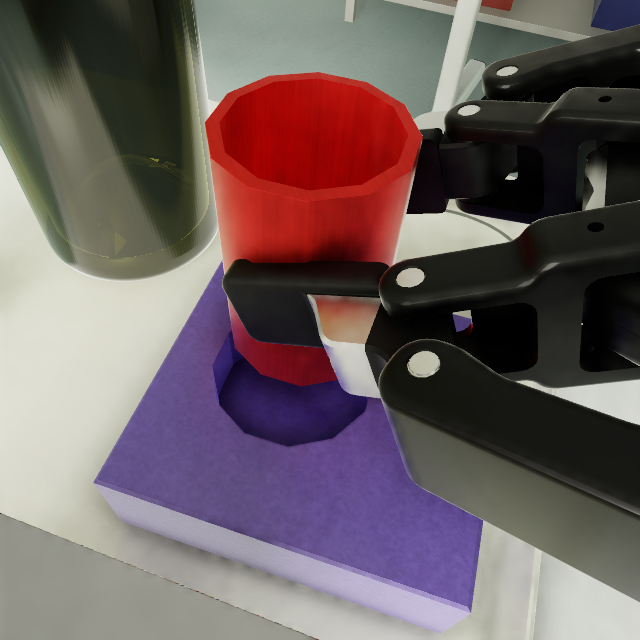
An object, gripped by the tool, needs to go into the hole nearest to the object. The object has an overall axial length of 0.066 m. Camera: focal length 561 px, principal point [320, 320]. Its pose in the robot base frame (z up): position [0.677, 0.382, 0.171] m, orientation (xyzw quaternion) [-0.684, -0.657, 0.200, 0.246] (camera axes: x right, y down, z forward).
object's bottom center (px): [305, 321]
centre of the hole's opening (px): [293, 370]
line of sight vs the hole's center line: 32°
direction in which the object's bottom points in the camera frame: [-0.05, 0.61, 0.79]
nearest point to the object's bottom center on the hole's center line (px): [294, 369]
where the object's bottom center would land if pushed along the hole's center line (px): [305, 322]

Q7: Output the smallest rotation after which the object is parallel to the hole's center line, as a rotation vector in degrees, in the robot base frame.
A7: [0, 1, 0]

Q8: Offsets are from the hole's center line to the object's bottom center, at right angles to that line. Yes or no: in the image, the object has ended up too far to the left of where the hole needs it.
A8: No

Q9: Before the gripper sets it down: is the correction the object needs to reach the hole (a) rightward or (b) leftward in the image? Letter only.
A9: b

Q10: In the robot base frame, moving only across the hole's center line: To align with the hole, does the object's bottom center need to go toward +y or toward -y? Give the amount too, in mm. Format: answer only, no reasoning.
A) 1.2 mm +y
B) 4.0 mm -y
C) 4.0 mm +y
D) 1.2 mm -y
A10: B

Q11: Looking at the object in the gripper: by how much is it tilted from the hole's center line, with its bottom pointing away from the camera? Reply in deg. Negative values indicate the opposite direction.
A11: -1

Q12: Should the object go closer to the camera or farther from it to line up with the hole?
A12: Closer

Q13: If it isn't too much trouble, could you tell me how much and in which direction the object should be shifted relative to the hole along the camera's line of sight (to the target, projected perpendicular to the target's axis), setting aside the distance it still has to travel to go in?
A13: 17.0 mm toward the camera
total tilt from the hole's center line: 1°
